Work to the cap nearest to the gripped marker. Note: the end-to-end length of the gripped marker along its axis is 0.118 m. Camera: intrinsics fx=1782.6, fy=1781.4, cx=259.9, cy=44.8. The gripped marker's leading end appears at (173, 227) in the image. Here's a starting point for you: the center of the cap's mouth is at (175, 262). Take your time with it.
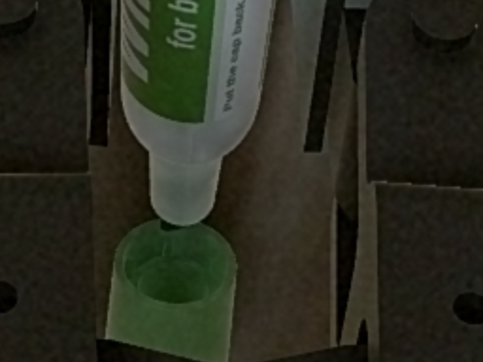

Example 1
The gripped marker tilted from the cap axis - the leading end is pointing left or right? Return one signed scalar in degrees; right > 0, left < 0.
+0.7
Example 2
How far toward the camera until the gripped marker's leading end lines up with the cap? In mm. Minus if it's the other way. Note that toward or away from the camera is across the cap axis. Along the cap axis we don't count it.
+5.4
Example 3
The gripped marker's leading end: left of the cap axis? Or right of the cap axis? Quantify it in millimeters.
left, 0.8 mm
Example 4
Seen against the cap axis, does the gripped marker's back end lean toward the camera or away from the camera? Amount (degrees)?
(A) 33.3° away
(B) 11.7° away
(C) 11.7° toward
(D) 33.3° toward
C
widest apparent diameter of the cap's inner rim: 106 px
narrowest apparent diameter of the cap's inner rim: 80 px
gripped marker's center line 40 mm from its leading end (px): (186, 44)
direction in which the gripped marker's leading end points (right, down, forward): [-0.08, 0.59, 0.80]
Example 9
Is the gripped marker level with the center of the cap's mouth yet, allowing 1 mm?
yes
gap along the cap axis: 0.5 mm
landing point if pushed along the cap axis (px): (172, 230)
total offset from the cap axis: 5.5 mm
